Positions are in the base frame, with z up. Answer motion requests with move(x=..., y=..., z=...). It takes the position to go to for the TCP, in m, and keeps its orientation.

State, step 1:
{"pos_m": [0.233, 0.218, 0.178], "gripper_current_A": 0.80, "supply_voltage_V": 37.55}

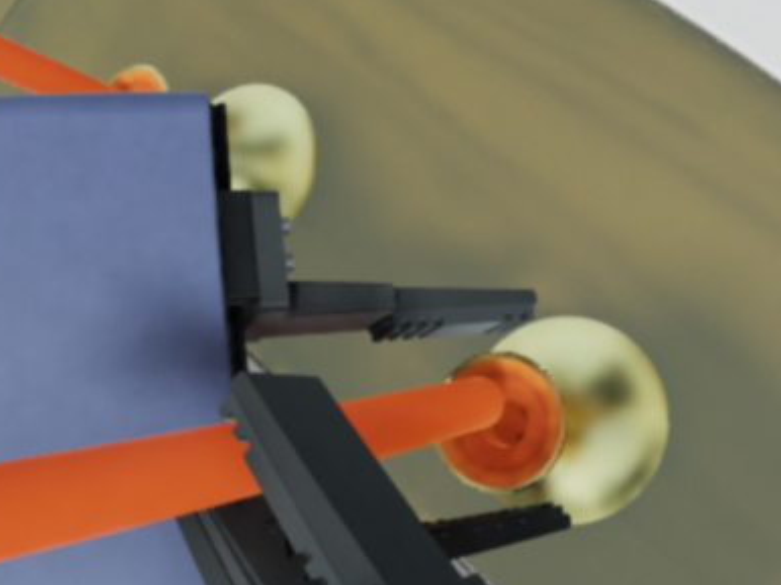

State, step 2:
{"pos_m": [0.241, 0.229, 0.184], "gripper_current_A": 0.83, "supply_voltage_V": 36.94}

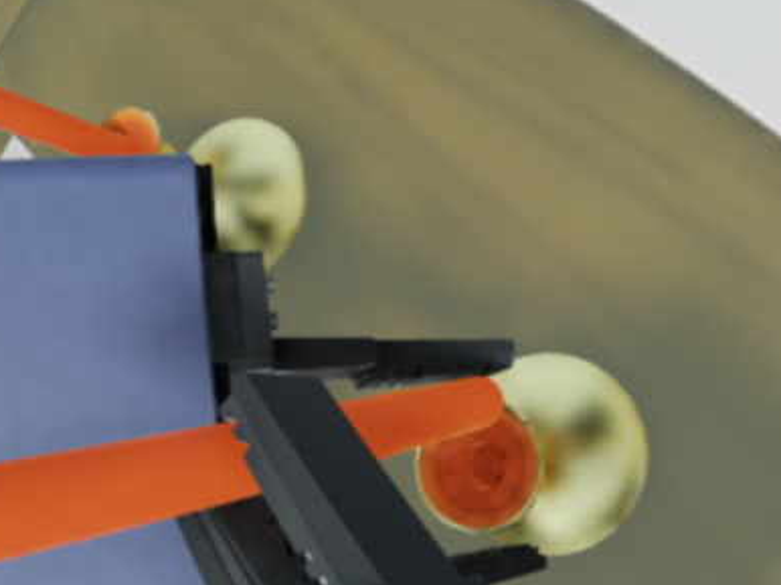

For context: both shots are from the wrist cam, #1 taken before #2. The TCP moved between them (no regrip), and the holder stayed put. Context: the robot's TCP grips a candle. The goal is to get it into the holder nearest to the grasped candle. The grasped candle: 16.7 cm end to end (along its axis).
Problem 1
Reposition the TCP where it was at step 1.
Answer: move(x=0.233, y=0.218, z=0.178)
